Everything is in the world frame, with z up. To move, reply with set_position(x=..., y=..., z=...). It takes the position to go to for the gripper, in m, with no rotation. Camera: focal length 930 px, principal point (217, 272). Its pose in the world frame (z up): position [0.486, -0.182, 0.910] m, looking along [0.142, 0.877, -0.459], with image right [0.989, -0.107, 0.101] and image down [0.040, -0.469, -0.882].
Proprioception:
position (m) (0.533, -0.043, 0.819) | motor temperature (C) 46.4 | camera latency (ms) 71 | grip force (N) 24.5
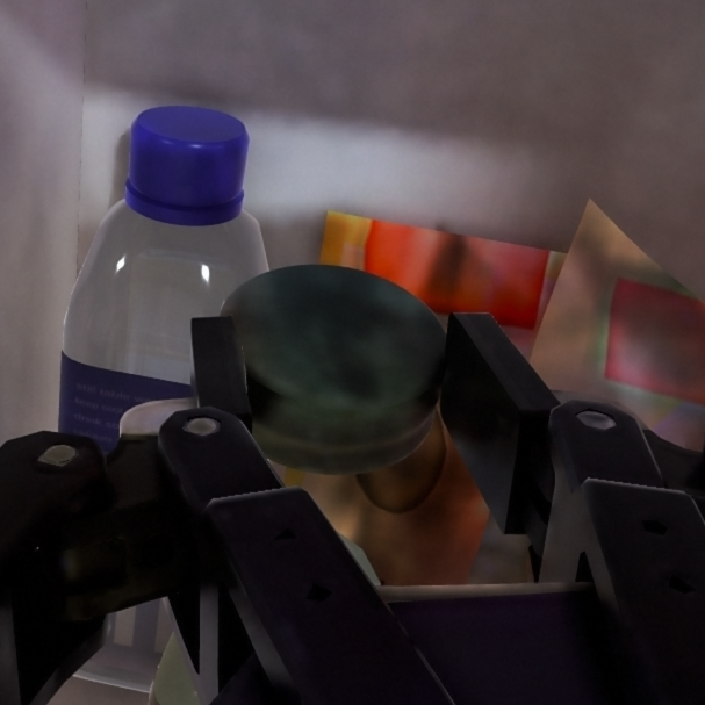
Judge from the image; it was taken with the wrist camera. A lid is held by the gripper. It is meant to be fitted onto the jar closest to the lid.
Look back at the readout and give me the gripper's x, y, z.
(0.533, -0.043, 0.819)
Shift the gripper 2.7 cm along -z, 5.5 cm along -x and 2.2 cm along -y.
set_position(x=0.478, y=-0.065, z=0.792)
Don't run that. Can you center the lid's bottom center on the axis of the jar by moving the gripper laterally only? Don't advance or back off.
set_position(x=0.532, y=-0.049, z=0.819)
